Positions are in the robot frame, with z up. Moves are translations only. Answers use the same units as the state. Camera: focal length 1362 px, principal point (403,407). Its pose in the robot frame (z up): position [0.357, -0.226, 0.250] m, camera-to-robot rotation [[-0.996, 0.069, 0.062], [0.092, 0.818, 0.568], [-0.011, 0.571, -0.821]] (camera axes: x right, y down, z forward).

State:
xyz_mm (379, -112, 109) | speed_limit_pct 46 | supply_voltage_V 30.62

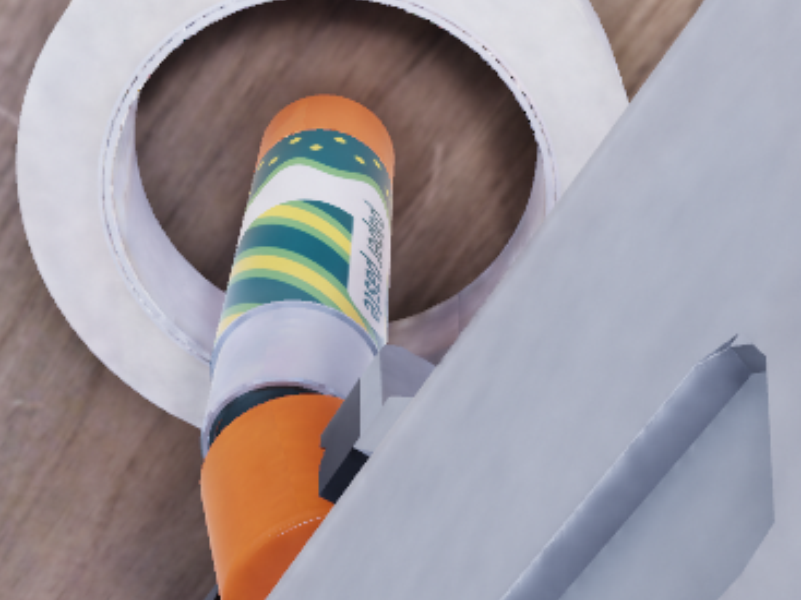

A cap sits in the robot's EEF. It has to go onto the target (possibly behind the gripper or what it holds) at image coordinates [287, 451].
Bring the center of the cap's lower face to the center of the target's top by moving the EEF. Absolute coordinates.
(381, -112, 103)
